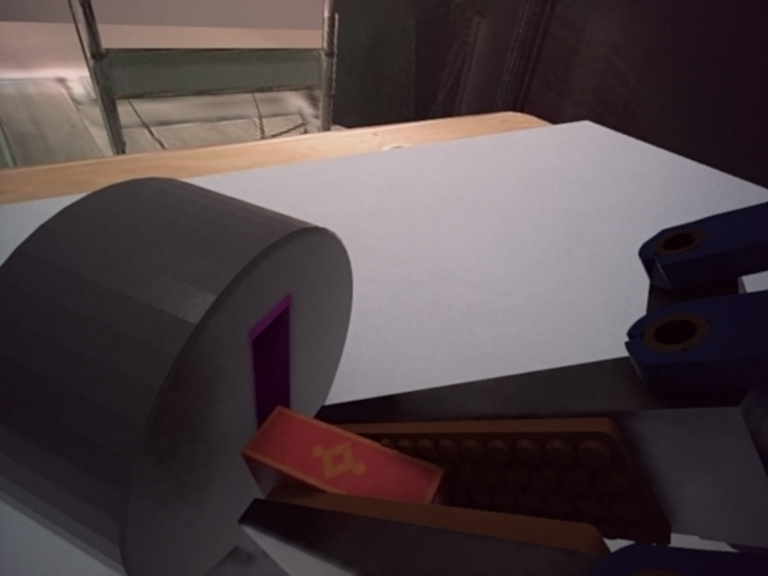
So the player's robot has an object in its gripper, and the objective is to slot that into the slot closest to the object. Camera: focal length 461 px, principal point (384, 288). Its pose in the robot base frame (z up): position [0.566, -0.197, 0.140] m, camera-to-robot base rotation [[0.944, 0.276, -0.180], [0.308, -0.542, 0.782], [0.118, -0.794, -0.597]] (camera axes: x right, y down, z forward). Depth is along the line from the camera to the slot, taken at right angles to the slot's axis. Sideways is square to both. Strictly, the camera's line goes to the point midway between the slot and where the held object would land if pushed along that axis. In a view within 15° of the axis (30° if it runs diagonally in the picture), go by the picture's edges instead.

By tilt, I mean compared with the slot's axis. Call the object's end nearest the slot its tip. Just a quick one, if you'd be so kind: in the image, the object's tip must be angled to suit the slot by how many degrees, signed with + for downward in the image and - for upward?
-2°
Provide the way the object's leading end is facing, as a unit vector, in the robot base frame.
[-0.96, 0.17, -0.22]
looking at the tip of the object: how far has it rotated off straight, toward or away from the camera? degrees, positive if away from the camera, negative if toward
+13°
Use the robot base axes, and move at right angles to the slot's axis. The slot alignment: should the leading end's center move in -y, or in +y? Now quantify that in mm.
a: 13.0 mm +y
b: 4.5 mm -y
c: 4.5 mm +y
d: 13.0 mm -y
a
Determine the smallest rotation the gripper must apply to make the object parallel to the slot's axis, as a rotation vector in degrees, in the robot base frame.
[1, 13, 5]
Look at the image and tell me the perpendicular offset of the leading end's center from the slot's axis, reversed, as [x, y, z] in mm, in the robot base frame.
[1.2, 13.0, 7.5]
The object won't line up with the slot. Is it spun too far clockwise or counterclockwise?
It's spun 6° too far counterclockwise.
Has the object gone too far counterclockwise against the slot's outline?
Yes
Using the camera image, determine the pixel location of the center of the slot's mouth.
(274, 399)
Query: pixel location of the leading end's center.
(290, 494)
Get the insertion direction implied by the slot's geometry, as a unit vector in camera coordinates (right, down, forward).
[-0.91, -0.32, 0.25]
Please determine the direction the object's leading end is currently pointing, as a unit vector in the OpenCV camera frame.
[-0.88, -0.18, 0.44]
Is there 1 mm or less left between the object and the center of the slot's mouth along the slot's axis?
No
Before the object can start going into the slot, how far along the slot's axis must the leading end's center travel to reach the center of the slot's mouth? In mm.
12.4 mm
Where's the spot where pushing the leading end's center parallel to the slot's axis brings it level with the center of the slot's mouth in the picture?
(238, 468)
